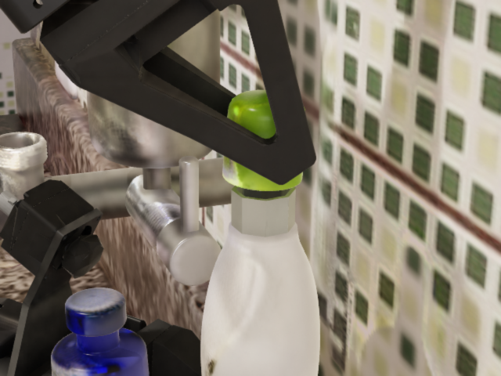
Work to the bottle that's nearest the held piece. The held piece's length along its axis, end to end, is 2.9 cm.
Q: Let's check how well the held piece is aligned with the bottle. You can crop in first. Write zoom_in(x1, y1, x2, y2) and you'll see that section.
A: zoom_in(170, 80, 340, 250)
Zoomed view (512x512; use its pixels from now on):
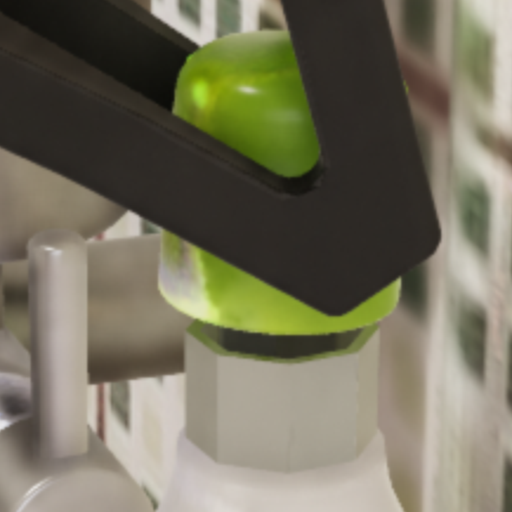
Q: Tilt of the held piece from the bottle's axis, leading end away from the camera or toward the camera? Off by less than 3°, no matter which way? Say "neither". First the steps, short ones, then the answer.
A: If it were straight, the held piece would be seen about 69° from end-on
It's seen about 70° from end-on
Its back end leans 70 - 69 = 1° away from the camera, so its leading end points toward the camera
=> neither
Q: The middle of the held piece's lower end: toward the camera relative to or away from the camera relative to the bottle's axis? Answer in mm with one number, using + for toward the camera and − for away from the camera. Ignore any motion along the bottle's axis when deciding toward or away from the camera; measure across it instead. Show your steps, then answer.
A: Leading end at [278, 295], bottle at [282, 327]
Gap along the axis ≈ 3.1 mm
Pushed straight on, it lands at [277, 322]
Its miss has a component of 5.3 px away from the camera
Scale that way ≈ 3.36 px/mm
Offset = 5.3 / 3.36 = 1.6 mm
=> -1.6
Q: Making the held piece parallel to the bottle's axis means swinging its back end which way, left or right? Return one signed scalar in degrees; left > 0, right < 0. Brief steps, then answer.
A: Leading end at [278, 295]
20 mm back along its center line: [291, 121]
If it were straight, that would be at [280, 121]
The difference has a component of 11.7 px right
At about 9.32 px/mm, that's 11.7 / 9.32 = 1.3 mm
Its back end leans asin(1.3 / 20) = 4° that way, so its leading end points left
=> 4
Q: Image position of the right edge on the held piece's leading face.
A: [398, 304]
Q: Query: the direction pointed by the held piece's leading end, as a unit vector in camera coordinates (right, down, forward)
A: [-0.07, 0.93, 0.35]
